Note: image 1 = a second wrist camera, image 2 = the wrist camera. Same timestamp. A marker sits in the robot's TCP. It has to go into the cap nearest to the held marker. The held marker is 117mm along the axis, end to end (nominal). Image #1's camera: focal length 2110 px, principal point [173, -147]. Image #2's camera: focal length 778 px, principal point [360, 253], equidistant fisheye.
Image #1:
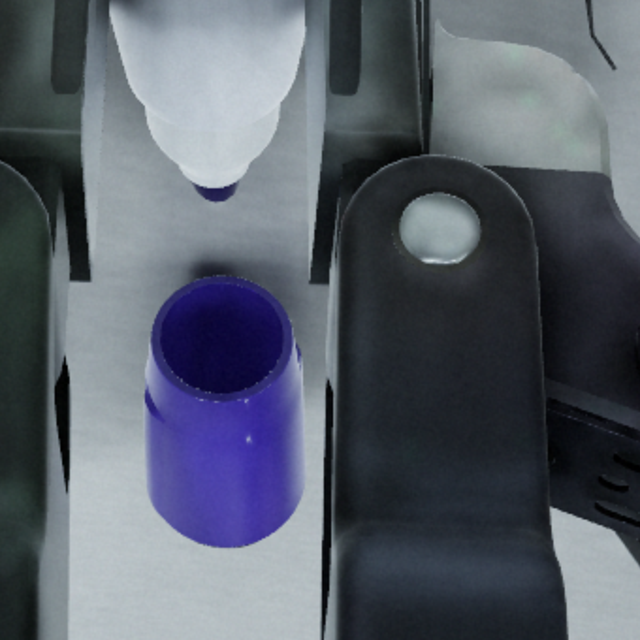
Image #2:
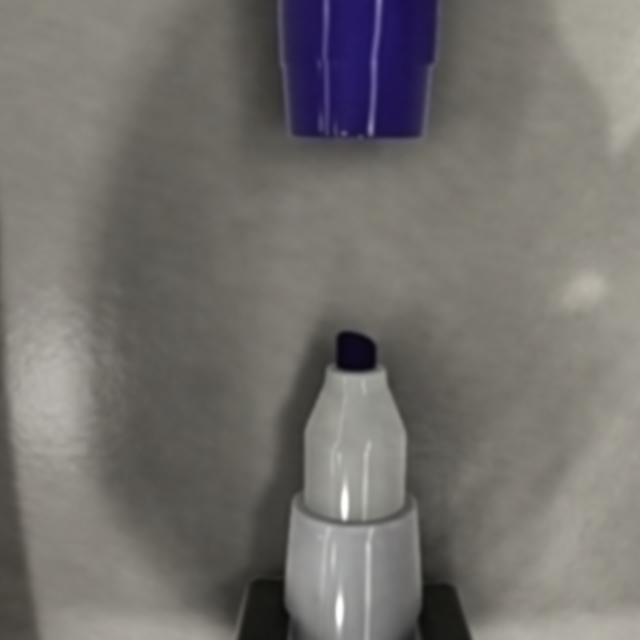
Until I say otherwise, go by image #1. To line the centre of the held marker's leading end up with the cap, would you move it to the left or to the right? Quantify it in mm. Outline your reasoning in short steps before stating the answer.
Leading end at [219, 190], cap at [221, 337]
Gap along the axis ≈ 21.9 mm
Pushed straight in, it lands at [222, 309]
Its miss has a component of 1.9 px to the right
Scale that way ≈ 9.81 px/mm
Offset = 1.9 / 9.81 = 0.2 mm
Answer: Left, 0.2 mm
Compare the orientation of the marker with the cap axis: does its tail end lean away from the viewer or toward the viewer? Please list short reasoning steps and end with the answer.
Leading end at [219, 190]
20 mm back along its center line: [216, 77]
If it were straight, that would be at [215, 63]
The difference has a component of 13.8 px toward the viewer
At about 9.21 px/mm, that's 13.8 / 9.21 = 1.5 mm
Its tail end leans asin(1.5 / 20) = 4° that way, so its leading end points away from the viewer
Answer: Toward
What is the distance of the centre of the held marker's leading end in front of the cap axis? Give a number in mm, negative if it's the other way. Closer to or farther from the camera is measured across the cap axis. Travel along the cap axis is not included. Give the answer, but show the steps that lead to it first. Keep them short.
Image #1: leading end at [219, 190], cap at [221, 337]
Image #2: leading end at [353, 329], cap at [356, 137]
Let g be the gap along the axis, d the offset away from image #1's camera, and s the offset to the right in image #1
s ≈ 0.2 mm
In image #1 it looks 13.6 mm out along the axis: 0.49 g + 0.87 d = 13.6
In image #2 it looks 21.9 mm out along the axis: 1.0 g - 0.01 d = 21.9
Solving: g = 21.9 mm, d = 3.3 mm
Answer: -3.3
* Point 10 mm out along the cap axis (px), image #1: [220, 285]
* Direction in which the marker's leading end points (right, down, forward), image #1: [0.03, 0.62, 0.79]
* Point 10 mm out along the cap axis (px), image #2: [355, 229]
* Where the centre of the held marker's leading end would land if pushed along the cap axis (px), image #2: [355, 136]
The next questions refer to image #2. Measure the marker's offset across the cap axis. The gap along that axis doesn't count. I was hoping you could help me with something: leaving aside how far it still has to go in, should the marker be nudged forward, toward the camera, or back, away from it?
forward
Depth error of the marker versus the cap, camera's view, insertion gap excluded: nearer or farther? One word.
farther
